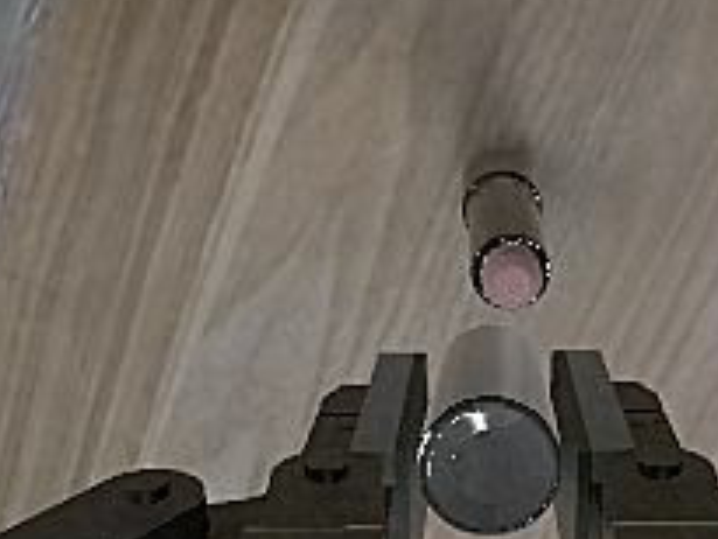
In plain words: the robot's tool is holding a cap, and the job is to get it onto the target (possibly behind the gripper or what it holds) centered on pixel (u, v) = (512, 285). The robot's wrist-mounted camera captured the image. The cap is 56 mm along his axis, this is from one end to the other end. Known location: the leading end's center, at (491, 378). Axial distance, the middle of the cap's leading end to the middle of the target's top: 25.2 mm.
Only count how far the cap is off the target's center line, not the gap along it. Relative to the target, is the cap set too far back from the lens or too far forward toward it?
Too far back from the lens, 6.4 mm.
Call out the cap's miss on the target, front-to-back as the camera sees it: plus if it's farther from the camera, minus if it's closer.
+6.4 mm
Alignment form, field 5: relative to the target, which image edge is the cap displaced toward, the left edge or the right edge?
Left edge
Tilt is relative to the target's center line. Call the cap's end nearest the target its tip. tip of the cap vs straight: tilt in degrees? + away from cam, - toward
+15°
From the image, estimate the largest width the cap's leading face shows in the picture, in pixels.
108 px
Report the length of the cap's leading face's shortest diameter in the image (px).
105 px
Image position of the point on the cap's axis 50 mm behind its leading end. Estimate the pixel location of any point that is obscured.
(490, 455)
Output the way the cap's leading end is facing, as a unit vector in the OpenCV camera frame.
[0.01, -0.04, 1.00]
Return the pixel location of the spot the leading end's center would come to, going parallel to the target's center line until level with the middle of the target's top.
(486, 319)
